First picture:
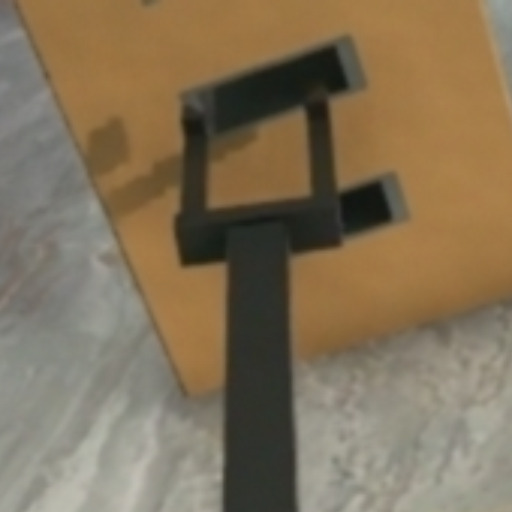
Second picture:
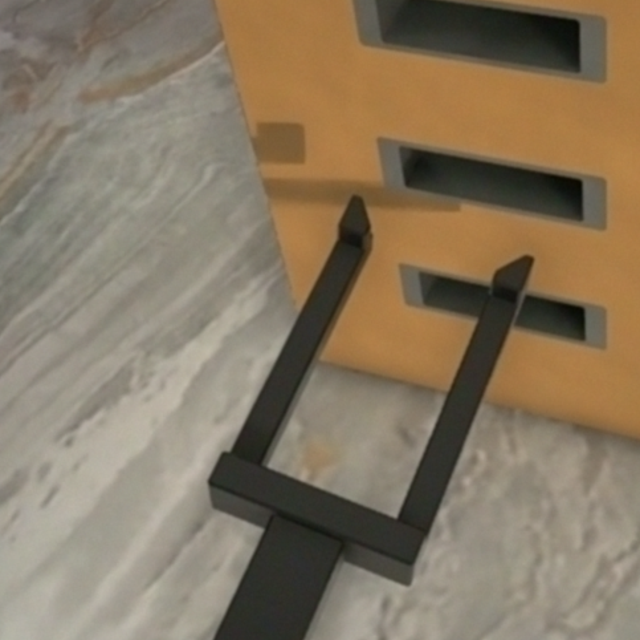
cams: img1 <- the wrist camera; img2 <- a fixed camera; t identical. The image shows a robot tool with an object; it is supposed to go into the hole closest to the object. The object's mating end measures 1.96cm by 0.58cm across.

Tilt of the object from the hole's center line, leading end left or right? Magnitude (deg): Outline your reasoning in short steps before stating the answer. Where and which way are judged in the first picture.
Leading end at (256, 114)
50 mm back along its center line: (259, 307)
If it were straight, that would be at (257, 276)
The difference has a component of 1.4 px right
At about 9.04 px/mm, that's 1.4 / 9.04 = 0.2 mm
Its rear end leans asin(0.2 / 50) = 0° that way
So: 0°
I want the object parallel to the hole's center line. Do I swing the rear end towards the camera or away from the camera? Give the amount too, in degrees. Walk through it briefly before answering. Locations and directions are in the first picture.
If it were straight, the object would be seen about 20° from end-on
It's seen about 25° from end-on
Its rear end leans 25 - 20 = 5° away from the camera, so its leading end points towards the camera
So: 5° towards
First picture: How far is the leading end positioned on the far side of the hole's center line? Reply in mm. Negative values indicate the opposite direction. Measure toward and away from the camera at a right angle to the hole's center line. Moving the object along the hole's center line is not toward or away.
-0.1
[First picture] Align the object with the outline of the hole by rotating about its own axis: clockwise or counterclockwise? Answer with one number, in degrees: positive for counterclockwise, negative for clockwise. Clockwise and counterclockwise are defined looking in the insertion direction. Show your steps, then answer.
Across its leading end, its midline runs from (184, 124) to (329, 105)
Matched to the hole, that would run from (188, 137) to (326, 91)
So it's rolled about 12° clockwise
So: 12
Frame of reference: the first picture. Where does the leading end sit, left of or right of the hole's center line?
left
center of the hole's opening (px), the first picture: (273, 90)
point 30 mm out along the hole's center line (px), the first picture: (275, 173)
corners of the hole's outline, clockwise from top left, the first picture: (196, 92), (335, 44), (349, 88), (212, 135)
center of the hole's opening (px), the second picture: (490, 183)
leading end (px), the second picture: (441, 239)
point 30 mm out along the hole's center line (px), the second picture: (390, 410)
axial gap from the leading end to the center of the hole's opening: 9.5 mm
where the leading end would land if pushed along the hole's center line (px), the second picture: (470, 174)
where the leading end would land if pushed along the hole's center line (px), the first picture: (256, 90)
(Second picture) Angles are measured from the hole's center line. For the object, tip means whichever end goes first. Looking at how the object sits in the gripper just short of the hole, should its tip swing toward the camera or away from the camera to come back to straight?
Its tip should swing 5° away from the camera.
